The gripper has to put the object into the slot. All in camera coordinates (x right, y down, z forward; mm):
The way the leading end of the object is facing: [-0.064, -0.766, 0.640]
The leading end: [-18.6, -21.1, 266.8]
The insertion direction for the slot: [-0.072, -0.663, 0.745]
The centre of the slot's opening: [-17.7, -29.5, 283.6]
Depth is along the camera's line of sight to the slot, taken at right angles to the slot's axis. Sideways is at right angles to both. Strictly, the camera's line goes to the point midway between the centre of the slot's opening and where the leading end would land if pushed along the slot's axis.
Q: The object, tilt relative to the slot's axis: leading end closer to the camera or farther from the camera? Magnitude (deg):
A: 8° closer
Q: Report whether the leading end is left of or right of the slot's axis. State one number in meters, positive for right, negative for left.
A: -0.0023
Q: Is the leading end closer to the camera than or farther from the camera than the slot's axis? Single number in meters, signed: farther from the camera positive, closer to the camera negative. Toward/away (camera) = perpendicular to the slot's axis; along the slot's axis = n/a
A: -0.0049
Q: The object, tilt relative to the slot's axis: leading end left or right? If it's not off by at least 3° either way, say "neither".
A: neither
